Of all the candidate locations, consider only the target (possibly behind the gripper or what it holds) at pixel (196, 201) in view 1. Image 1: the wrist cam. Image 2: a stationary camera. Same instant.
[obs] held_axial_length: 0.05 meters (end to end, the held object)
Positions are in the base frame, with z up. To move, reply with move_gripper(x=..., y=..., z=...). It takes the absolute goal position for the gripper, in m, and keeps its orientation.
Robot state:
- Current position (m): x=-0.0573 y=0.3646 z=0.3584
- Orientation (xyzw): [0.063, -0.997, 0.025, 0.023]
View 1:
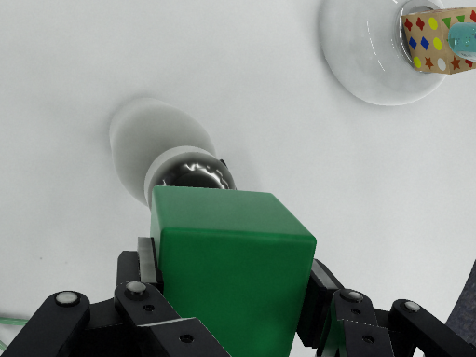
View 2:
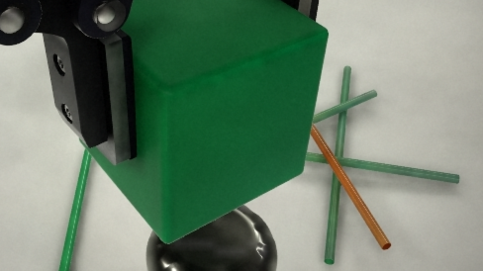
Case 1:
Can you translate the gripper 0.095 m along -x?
move_gripper(x=-0.1523, y=0.3646, z=0.3584)
